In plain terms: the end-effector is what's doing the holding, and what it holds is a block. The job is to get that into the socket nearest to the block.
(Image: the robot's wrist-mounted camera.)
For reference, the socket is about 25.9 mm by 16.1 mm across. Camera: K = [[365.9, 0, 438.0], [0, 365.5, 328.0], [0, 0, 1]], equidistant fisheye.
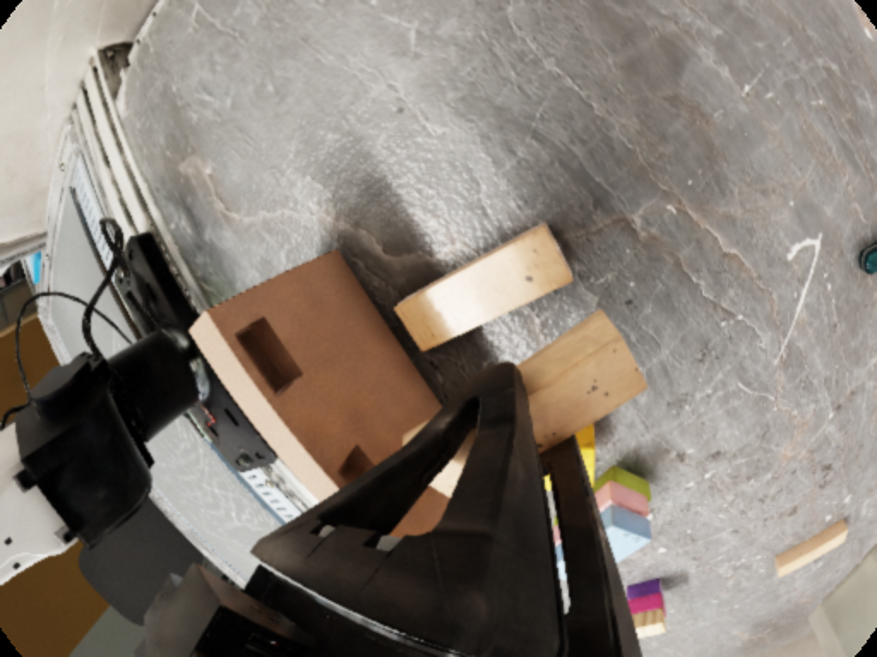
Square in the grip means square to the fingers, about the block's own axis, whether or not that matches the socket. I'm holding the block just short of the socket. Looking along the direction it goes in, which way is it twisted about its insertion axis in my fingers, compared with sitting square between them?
Counterclockwise

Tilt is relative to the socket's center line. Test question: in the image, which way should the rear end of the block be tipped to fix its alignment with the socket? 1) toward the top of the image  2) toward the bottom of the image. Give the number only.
2

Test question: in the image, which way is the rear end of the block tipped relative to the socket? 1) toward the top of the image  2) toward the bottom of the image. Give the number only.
1

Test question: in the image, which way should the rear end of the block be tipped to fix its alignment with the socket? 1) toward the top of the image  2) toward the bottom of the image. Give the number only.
2

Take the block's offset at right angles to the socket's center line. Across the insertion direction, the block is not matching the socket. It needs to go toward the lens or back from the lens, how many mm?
Toward the lens, 2 mm.

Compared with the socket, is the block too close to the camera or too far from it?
Too far

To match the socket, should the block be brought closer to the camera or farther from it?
Closer

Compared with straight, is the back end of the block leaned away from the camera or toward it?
Away from the camera

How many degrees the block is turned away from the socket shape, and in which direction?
16° counterclockwise

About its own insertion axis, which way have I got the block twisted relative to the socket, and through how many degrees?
Counterclockwise, through 16 degrees.

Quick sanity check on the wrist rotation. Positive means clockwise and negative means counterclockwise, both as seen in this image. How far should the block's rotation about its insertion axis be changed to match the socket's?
16°
